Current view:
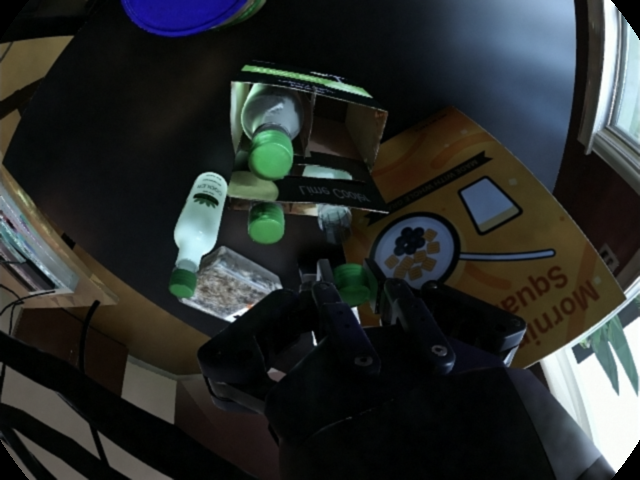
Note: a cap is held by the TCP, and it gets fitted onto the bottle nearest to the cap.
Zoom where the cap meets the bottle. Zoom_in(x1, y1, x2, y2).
zoom_in(290, 200, 400, 310)
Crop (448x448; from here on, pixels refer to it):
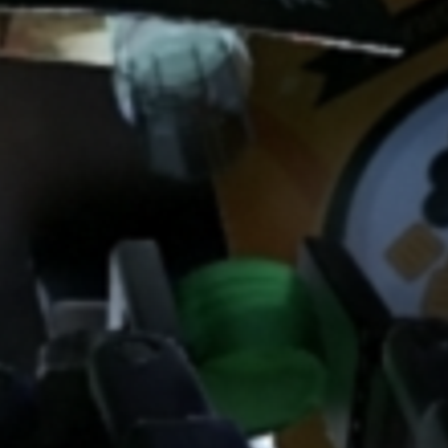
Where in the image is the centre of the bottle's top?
[197, 141]
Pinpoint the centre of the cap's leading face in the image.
[233, 309]
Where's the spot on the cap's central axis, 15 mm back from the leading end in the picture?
[248, 384]
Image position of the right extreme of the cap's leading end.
[312, 292]
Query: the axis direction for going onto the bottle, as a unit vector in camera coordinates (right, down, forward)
[-0.12, -0.72, 0.68]
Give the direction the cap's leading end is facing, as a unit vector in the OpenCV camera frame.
[-0.08, -0.67, 0.74]
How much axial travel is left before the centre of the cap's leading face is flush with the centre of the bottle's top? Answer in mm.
31.0 mm
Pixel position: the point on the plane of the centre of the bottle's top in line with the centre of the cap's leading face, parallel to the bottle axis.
[201, 167]
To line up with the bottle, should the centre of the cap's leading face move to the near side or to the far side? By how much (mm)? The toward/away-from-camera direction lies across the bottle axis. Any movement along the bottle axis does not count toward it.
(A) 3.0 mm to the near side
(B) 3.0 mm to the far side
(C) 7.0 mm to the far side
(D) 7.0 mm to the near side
D
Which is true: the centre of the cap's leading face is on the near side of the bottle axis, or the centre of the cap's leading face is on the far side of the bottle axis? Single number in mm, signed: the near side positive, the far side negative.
-7.0
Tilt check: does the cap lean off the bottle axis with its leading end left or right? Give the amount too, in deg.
Right, 1 deg
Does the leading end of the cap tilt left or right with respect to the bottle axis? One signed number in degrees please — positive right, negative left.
1
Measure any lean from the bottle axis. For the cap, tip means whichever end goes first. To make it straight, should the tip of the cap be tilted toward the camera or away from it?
The tip should be tilted 5° toward the camera.
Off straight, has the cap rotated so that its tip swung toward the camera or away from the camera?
Away from the camera
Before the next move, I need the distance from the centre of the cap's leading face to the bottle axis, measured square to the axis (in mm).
7.1 mm
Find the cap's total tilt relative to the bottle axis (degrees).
5 deg
